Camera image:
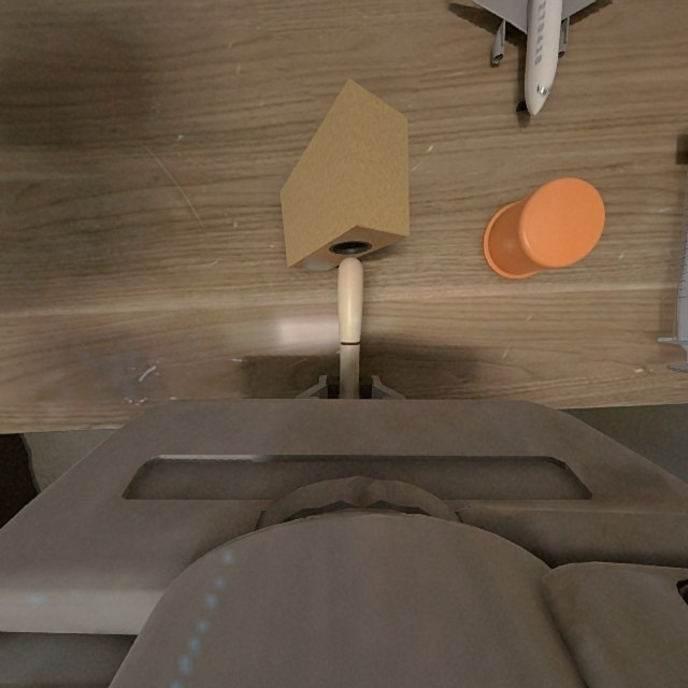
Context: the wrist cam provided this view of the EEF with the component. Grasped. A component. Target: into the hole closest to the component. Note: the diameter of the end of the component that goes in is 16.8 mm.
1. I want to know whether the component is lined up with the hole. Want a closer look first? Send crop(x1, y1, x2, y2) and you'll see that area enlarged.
crop(280, 210, 430, 360)
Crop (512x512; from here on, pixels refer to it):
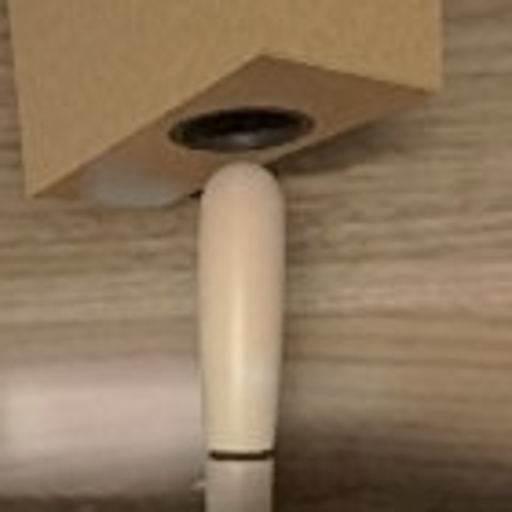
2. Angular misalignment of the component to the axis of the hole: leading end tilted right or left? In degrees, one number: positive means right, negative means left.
4
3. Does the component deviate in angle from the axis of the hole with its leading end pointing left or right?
Right
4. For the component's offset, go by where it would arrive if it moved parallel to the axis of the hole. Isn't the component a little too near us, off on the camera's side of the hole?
No
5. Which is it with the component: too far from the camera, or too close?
Too far from the camera, 14.3 mm.
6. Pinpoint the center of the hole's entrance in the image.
(241, 131)
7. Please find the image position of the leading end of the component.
(242, 163)
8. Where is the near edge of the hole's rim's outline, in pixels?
(240, 111)
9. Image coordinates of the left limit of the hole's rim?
(180, 136)
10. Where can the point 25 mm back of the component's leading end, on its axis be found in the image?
(241, 297)
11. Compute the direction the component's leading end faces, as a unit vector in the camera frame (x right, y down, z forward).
[0.01, -0.99, -0.17]
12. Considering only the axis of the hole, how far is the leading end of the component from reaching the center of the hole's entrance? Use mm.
1.6 mm
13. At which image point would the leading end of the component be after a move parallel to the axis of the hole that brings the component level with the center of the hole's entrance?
(242, 154)
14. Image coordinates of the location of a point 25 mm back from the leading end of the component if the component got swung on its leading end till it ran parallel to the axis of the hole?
(249, 297)
